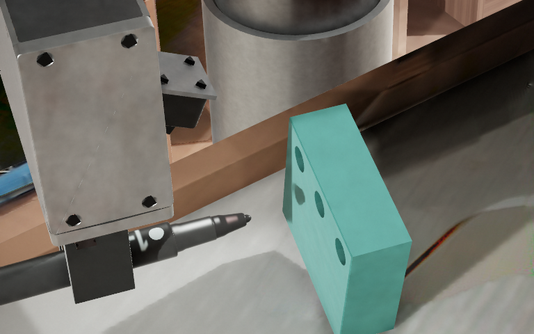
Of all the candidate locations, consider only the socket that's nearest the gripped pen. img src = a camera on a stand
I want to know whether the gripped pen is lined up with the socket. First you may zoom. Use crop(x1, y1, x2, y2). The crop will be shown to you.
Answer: crop(180, 90, 370, 280)
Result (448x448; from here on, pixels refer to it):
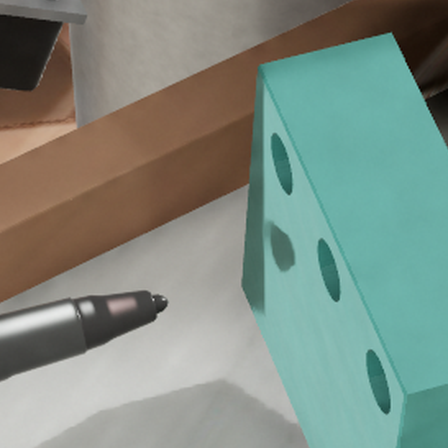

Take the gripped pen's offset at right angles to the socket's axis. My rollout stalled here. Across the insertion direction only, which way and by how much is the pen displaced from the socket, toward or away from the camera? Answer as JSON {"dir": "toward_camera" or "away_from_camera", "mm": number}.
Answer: {"dir": "away_from_camera", "mm": 2}

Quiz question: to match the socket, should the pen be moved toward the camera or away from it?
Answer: Toward it

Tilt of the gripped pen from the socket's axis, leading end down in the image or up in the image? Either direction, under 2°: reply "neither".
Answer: neither

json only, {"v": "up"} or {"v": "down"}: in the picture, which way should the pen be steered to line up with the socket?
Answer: {"v": "down"}

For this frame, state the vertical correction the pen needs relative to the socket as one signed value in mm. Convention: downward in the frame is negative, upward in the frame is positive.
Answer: -2 mm
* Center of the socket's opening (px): (328, 270)
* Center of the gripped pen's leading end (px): (168, 300)
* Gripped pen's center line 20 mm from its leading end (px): (64, 329)
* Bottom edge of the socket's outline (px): (337, 302)
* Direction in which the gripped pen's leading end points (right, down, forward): [0.95, -0.25, 0.19]
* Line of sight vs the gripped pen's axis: 80°
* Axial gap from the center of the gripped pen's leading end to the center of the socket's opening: 31 mm
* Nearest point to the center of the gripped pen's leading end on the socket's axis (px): (172, 310)
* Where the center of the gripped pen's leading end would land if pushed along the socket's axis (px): (323, 260)
